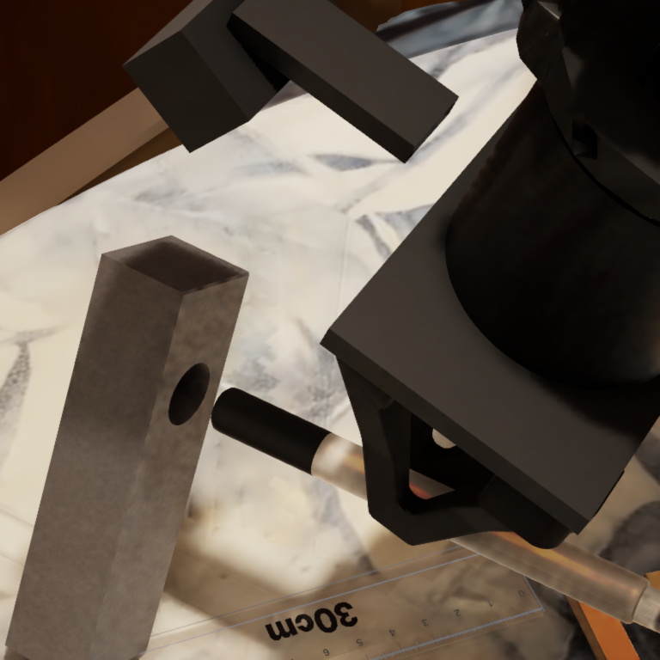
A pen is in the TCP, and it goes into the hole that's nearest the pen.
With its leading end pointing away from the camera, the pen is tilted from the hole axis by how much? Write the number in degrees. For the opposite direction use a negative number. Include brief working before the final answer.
If it were straight, the pen would be seen about 65° from end-on
It's seen about 69° from end-on
Its back end leans 69 - 65 = 4° away from the camera, so its leading end points towards the camera
=> -4
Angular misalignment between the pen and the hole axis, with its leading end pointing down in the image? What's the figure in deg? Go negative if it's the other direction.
2
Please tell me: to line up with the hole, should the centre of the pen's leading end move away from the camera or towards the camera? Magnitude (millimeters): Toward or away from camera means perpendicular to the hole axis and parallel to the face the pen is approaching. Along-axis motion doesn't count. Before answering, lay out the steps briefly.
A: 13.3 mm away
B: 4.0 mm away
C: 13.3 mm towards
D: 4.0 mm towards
Leading end at (220, 406), hole at (189, 394)
Gap along the axis ≈ 11.5 mm
Pushed straight in, it lands at (184, 388)
Its miss has a component of 6.7 px towards the camera
Scale that way ≈ 1.69 px/mm
Offset = 6.7 / 1.69 = 4.0 mm
=> B
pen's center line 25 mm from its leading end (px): (304, 445)
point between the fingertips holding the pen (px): (400, 506)
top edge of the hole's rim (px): (204, 363)
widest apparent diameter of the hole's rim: 68 px
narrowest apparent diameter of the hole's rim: 30 px
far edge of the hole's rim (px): (202, 400)
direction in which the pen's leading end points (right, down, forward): [-0.86, -0.39, 0.32]
